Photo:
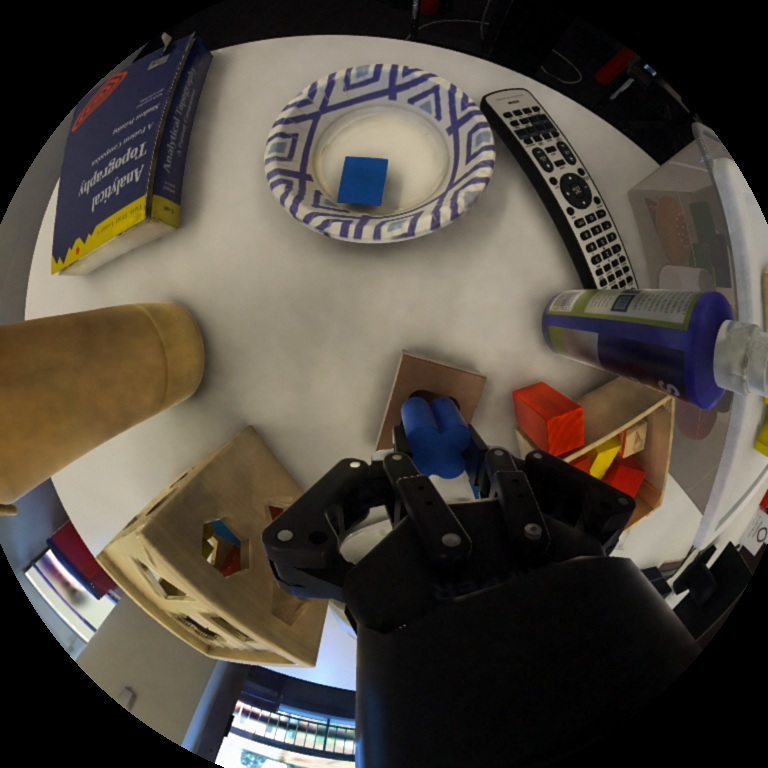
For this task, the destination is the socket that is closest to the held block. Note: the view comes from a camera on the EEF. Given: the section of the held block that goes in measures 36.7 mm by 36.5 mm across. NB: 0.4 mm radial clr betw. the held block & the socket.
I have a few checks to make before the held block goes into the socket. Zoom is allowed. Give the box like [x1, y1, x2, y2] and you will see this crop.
[370, 380, 480, 490]
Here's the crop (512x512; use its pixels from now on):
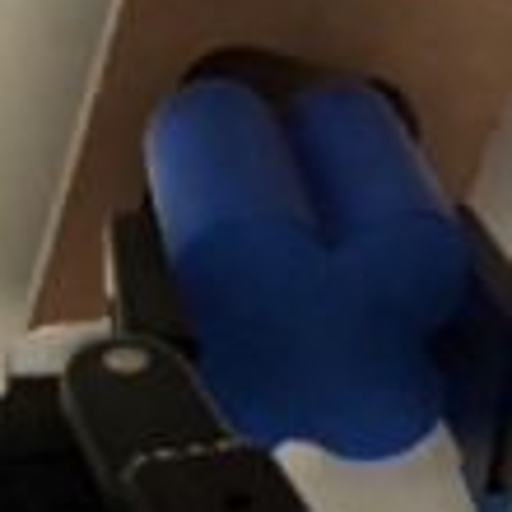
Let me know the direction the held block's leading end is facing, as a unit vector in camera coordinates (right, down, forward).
[-0.02, -0.35, 0.94]
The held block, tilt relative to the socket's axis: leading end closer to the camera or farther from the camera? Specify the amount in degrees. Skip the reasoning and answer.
Closer, 6 degrees
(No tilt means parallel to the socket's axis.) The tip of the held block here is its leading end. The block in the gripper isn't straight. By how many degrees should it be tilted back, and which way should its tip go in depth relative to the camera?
6°, tip away from the camera
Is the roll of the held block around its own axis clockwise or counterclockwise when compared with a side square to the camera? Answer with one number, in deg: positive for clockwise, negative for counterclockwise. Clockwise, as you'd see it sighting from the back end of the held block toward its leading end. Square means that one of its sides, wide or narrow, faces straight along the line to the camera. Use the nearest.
21
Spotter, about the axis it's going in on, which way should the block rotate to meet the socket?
Clockwise
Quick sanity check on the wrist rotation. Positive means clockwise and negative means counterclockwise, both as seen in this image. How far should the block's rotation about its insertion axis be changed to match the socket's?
13°
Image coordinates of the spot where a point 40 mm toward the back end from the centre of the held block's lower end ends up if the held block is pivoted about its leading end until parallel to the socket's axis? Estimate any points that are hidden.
[302, 328]
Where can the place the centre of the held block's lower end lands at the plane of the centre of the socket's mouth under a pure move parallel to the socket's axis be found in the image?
[264, 183]
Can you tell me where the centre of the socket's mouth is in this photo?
[279, 181]
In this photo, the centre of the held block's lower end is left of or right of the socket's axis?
Left
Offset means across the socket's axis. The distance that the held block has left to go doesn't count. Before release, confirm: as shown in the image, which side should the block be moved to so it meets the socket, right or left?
Right
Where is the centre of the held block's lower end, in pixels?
[267, 194]
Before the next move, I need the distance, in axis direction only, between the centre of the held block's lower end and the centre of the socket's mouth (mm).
4 mm
